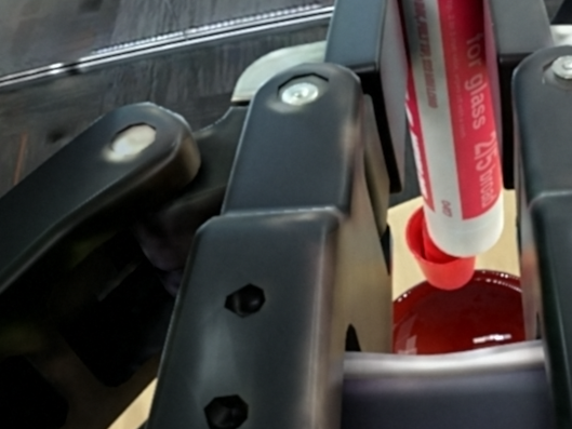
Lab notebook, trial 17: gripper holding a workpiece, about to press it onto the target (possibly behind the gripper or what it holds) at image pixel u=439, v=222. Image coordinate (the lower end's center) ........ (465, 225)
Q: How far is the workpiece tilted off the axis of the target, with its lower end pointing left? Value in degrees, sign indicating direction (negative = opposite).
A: 1
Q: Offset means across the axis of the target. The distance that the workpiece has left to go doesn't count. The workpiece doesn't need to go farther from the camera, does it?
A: Yes, it does.
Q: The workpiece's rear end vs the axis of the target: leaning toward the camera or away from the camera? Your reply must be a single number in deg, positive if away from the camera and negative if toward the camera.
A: 4
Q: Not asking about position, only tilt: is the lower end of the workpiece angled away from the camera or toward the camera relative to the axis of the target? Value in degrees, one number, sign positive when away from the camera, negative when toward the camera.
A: -4
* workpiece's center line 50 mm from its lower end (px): (450, 88)
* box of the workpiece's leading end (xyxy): [428, 194, 502, 258]
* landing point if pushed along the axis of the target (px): (466, 230)
